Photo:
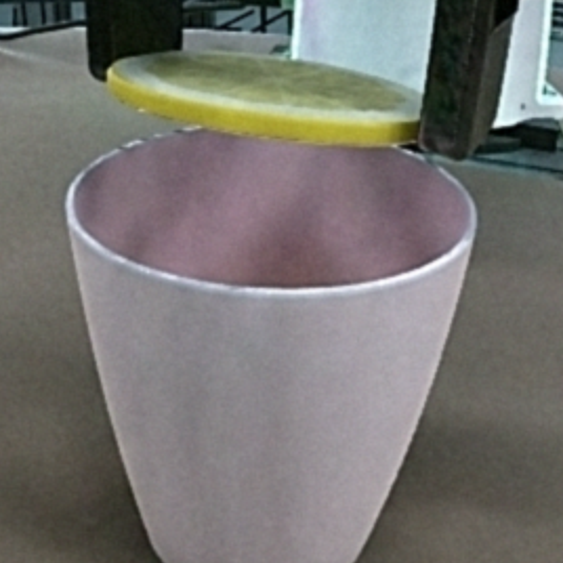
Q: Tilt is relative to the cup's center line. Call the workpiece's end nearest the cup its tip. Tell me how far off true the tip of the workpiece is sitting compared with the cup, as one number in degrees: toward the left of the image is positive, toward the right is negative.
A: 5°

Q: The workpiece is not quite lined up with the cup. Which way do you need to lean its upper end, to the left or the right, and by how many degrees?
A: To the left, 5°

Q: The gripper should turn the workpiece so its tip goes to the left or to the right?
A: So the tip goes to the right.

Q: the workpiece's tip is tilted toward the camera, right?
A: yes
